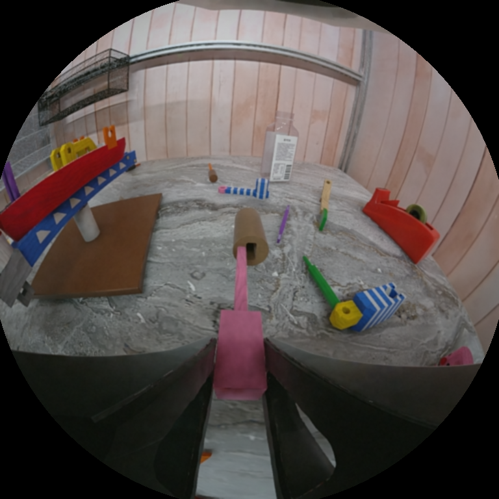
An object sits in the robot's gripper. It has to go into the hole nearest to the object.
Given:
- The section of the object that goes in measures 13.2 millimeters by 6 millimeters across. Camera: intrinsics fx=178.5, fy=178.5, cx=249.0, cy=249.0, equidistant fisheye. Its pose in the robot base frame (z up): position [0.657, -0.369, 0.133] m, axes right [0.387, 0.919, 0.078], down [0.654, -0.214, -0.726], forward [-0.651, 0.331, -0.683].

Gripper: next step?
Turn the object 2.2° counterclockwise, as seen from its rear end. Shift the object 6.7 mm right. Then push it straight in.

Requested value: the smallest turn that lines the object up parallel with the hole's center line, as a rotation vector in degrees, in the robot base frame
[0, 1, 2]

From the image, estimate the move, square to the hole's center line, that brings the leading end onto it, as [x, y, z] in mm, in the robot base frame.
[2.3, 6.3, 0.4]

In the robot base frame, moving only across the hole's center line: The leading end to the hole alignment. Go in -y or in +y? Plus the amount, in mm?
+y, 6.3 mm

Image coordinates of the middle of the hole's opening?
(250, 251)

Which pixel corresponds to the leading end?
(241, 252)

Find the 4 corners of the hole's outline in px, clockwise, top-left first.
(246, 242), (256, 242), (255, 260), (245, 259)

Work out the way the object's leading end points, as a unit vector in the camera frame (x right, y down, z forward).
[-0.02, -0.51, 0.86]

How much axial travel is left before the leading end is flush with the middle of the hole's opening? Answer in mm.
0.3 mm

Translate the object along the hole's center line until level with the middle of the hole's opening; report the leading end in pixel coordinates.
(241, 251)

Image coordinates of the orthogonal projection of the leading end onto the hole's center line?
(251, 251)

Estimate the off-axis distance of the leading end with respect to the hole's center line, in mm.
6.7 mm
